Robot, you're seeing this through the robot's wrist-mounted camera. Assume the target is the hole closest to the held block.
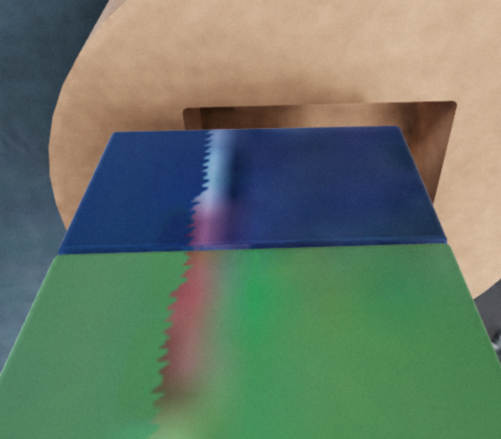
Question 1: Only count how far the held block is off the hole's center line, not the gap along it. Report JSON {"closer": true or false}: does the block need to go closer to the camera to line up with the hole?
{"closer": false}
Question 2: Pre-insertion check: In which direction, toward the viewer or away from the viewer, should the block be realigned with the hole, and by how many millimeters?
Away from the viewer, 5 mm
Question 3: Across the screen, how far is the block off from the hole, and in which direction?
15 mm to the left
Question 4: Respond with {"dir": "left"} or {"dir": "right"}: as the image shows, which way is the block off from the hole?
{"dir": "left"}
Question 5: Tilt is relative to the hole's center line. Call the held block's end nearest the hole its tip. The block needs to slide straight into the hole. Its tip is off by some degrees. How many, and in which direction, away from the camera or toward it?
4 degrees, away from the camera.
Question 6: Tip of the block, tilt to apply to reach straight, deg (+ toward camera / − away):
4°
